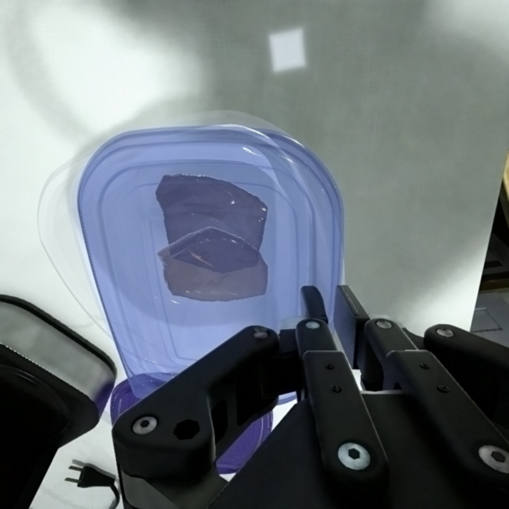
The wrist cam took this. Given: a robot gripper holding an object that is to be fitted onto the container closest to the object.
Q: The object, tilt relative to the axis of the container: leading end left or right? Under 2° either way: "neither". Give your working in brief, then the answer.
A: Leading end at (215, 296)
10 mm back along its center line: (211, 309)
If it were straight, that would be at (212, 309)
The difference has a component of 1.3 px left
At about 2.09 px/mm, that's 1.3 / 2.09 = 0.6 mm
Its tail end leans asin(0.6 / 10) = 3° that way, so its leading end points right
Answer: Right
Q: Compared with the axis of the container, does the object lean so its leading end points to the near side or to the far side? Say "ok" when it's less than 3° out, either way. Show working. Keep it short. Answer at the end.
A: Leading end at (215, 296)
10 mm back along its center line: (211, 309)
If it were straight, that would be at (212, 309)
The difference has a component of 0.3 px to the near side
At about 1.56 px/mm, that's 0.3 / 1.56 = 0.2 mm
Its tail end leans asin(0.2 / 10) = 1° that way, so its leading end points to the far side
Answer: ok
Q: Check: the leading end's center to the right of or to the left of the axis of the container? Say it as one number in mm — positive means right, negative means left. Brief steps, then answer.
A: Leading end at (215, 296), container at (197, 291)
Gap along the axis ≈ 8.4 mm
Pushed straight on, it lands at (217, 286)
Its miss has a component of 18.0 px right
Scale that way ≈ 1.9 px/mm
Offset = 18.0 / 1.9 = 9.5 mm
Answer: +9.5
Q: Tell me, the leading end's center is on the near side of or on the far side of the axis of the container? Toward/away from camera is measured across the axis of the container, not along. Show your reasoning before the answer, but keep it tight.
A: Leading end at (215, 296), container at (197, 291)
Gap along the axis ≈ 8.4 mm
Pushed straight on, it lands at (217, 286)
Its miss has a component of 9.3 px to the near side
Scale that way ≈ 1.47 px/mm
Offset = 9.3 / 1.47 = 6.3 mm
Answer: Near side
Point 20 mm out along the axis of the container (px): (190, 317)
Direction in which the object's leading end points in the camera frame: [0.08, -0.51, 0.86]
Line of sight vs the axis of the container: 40°
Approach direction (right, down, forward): [0.03, -0.54, 0.84]
